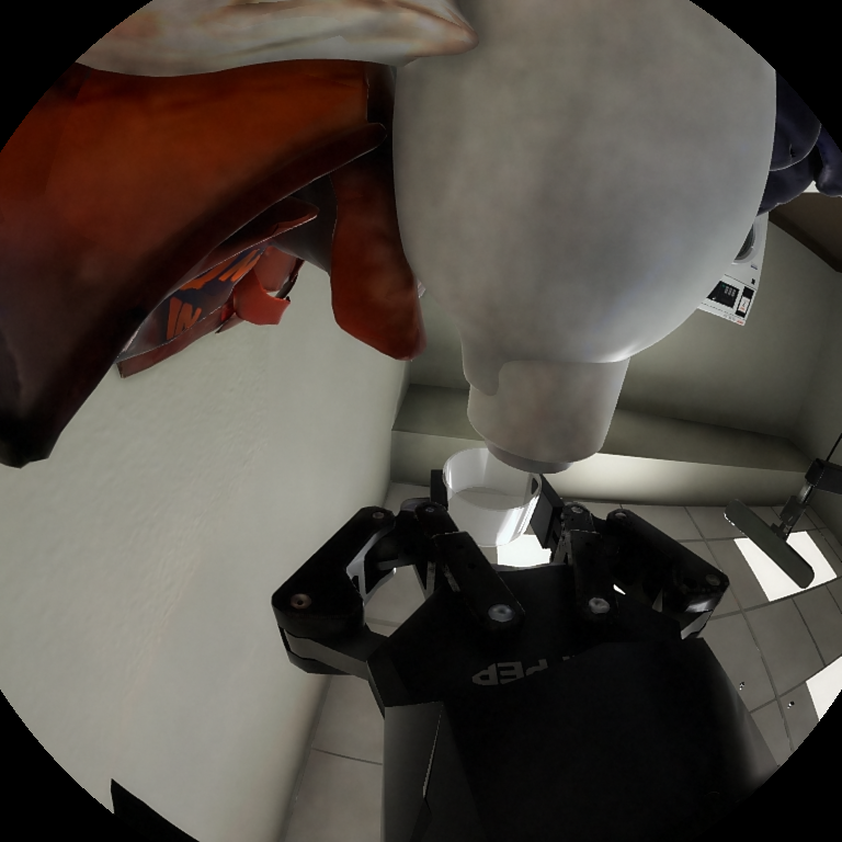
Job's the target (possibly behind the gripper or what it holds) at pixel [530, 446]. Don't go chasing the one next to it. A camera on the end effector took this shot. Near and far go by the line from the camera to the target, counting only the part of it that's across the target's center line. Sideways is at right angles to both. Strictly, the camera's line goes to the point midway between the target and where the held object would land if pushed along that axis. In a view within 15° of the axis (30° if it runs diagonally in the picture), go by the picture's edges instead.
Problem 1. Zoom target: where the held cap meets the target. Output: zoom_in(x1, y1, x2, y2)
zoom_in(390, 320, 650, 580)
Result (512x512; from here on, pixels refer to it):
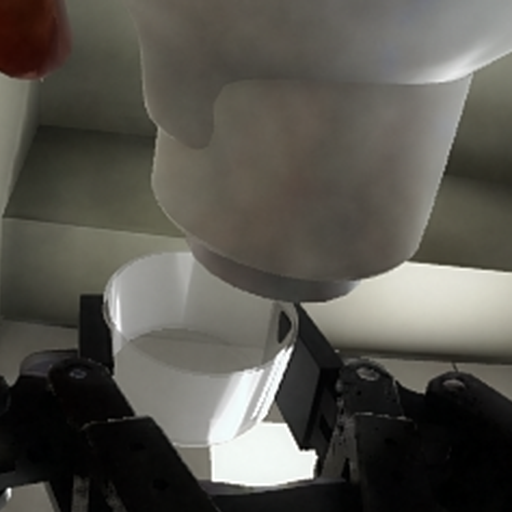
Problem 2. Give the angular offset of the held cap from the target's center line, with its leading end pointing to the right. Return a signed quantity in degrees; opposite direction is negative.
-1
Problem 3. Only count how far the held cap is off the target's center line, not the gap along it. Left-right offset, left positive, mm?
13 mm
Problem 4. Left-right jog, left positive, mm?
-13 mm
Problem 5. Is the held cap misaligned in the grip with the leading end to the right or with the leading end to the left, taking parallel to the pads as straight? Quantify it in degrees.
0 degrees
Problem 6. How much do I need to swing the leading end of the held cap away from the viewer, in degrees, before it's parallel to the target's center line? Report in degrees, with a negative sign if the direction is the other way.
3
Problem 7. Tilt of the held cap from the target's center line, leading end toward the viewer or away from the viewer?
Toward
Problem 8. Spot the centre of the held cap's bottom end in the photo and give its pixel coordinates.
[202, 305]
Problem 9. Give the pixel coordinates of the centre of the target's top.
[276, 248]
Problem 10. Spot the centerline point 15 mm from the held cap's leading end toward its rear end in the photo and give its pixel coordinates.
[192, 352]
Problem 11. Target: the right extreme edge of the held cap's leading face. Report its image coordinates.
[298, 328]
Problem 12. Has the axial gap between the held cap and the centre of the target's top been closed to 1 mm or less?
No
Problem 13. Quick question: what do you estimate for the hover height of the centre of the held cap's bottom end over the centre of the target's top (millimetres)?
18
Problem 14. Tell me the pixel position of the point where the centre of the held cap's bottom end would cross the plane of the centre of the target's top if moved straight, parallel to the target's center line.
[216, 238]
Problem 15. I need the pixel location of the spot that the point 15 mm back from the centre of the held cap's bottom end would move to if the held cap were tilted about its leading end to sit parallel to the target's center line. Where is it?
[190, 354]
